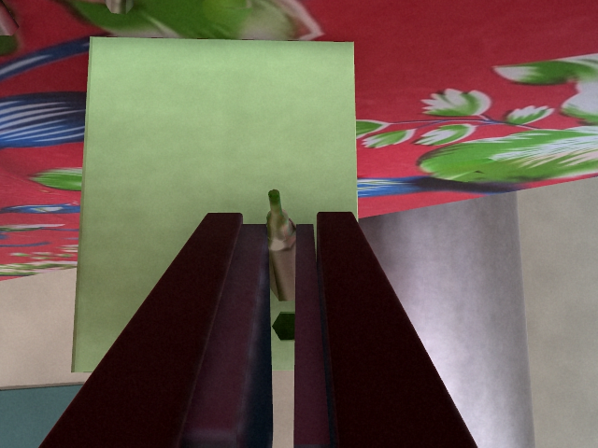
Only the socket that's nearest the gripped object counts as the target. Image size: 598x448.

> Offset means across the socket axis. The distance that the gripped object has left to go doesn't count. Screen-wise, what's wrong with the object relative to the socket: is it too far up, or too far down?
It's too far up on the screen.
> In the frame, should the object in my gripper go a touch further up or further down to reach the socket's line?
down
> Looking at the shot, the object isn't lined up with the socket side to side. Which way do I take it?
Right
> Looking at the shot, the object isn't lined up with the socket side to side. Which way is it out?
Left
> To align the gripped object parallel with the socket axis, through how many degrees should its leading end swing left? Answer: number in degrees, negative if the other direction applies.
6
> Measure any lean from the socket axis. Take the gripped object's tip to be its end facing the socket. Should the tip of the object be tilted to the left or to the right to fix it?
The tip should be tilted to the left.
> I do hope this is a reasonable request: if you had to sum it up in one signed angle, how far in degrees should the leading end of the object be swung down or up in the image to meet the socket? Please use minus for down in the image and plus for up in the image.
+20°
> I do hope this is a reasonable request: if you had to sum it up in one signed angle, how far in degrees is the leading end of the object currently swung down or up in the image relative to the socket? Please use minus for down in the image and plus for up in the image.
-20°
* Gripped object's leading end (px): [288, 289]
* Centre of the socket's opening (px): [289, 326]
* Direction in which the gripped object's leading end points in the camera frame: [0.04, 0.49, 0.87]
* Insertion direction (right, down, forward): [-0.06, 0.17, 0.98]
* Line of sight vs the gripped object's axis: 24 degrees
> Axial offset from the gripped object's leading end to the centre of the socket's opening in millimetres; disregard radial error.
Unclear from nearly end-on: probably 20 to 32 mm. A side view would help.
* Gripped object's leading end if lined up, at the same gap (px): [298, 325]
